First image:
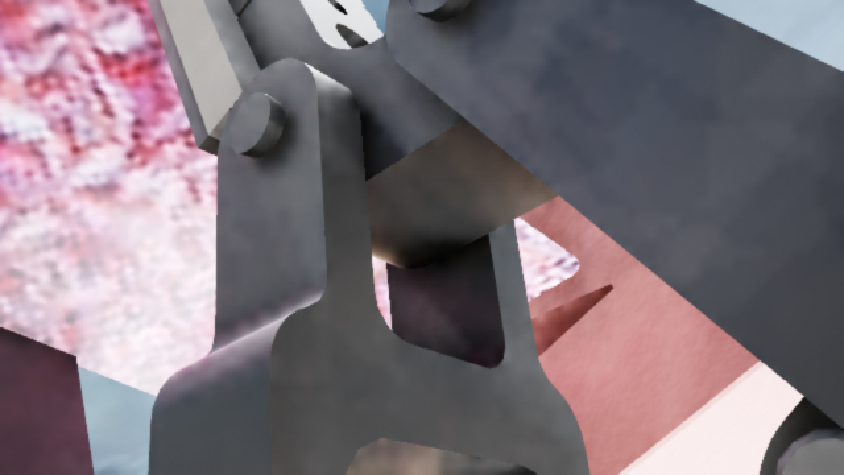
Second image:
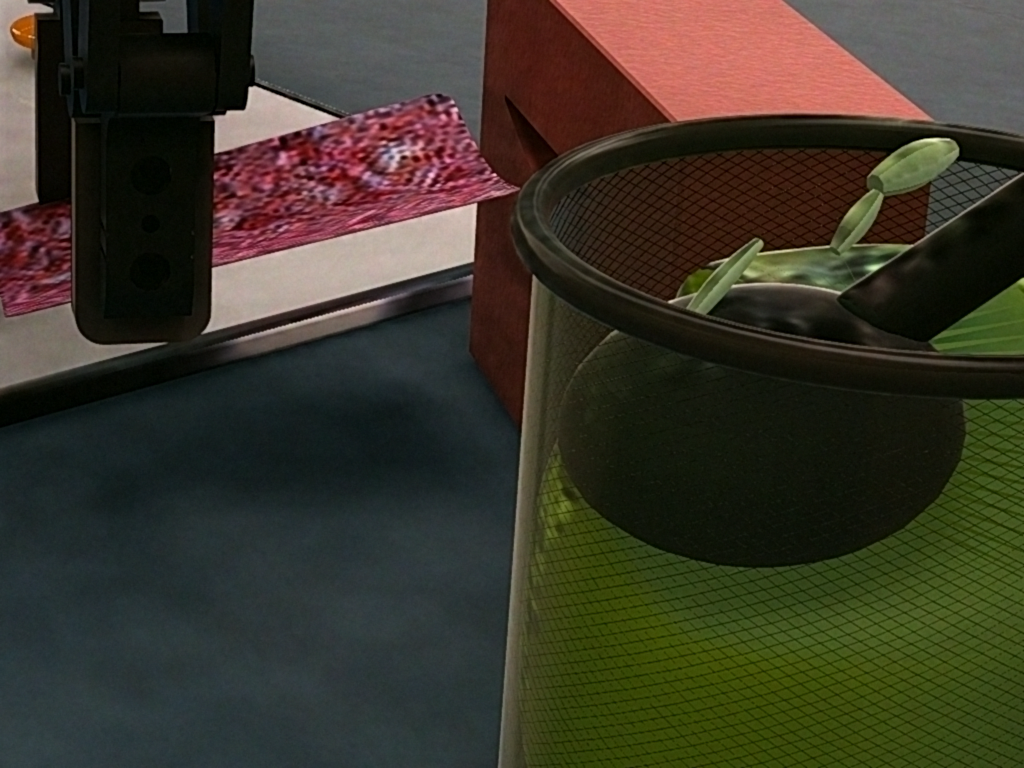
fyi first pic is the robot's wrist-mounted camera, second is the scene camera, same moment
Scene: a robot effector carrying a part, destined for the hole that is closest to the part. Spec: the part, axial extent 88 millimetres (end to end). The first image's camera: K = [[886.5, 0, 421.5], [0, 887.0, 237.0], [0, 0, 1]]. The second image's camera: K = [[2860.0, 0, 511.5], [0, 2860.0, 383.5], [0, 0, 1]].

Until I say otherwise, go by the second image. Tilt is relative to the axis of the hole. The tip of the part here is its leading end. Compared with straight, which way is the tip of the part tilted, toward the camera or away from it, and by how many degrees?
Toward the camera, 4.8°
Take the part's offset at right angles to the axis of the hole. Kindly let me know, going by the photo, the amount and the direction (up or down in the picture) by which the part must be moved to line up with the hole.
Down, 2.7 mm
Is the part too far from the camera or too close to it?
Too far from the camera, by 2.4 mm.
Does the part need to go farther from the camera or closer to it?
Closer to the camera, by 2.4 mm.
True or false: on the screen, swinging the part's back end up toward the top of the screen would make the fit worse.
False
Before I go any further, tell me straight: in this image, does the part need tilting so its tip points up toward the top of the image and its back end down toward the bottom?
No
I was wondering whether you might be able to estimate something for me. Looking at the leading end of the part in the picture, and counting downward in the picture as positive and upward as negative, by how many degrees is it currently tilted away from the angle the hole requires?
-12.4°
